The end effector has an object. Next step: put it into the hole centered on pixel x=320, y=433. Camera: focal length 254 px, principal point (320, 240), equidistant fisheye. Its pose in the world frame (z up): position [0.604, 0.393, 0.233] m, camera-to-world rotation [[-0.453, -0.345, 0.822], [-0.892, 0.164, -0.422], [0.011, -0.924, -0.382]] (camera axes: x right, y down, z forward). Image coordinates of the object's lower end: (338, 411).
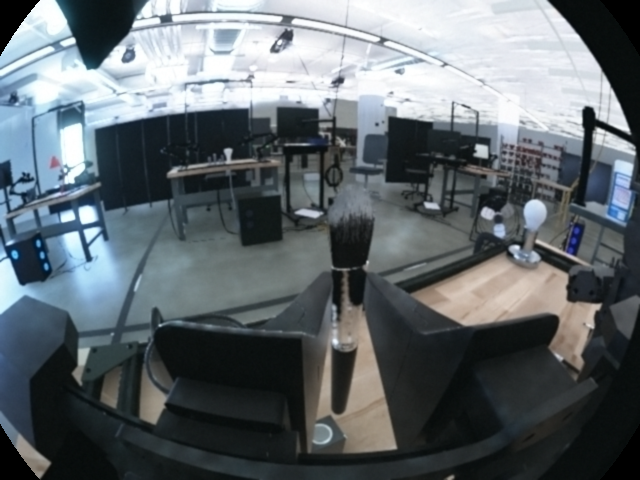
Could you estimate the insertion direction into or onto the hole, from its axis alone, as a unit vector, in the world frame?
[0.00, 0.00, -1.00]
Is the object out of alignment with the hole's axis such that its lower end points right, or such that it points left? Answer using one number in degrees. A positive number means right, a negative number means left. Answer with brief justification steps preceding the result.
Lower end at (338, 411)
50 mm back along its center line: (342, 370)
If it were straight, that would be at (343, 369)
The difference has a component of 1.0 px left
At about 1.79 px/mm, that's 1.0 / 1.79 = 0.6 mm
Its rear end leans asin(0.6 / 50) = 1° that way, so its lower end points right
Final answer: 1
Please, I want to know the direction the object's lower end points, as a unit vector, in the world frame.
[0.01, -0.02, -1.00]
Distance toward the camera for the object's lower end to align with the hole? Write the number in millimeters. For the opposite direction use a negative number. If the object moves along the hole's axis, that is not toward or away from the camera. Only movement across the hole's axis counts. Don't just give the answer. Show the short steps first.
Lower end at (338, 411), hole at (320, 433)
Gap along the axis ≈ 12.9 mm
Pushed straight in, it lands at (337, 419)
Its miss has a component of 15.8 px away from the camera
Scale that way ≈ 1.16 px/mm
Offset = 15.8 / 1.16 = 13.6 mm
Final answer: 13.6
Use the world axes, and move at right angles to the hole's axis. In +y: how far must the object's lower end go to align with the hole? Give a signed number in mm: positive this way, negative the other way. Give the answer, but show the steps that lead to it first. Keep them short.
Move right ≈ -11.1 mm, along [-0.54, -0.84, 0.00]
Move away from the camera ≈ -13.7 mm, along [0.84, -0.54, 0.00]
y: -11.1 × -0.84 + -13.7 × -0.54 = 16.7 mm
Final answer: 16.7
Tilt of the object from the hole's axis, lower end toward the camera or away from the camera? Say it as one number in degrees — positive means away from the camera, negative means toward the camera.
1
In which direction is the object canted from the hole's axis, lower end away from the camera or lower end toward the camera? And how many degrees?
Away, 1°
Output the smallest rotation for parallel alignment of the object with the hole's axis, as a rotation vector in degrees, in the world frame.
[1, 0, 0]
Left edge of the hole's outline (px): (310, 432)
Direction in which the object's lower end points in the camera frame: [0.00, 0.92, 0.39]
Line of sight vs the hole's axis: 24°
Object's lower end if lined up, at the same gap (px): (320, 426)
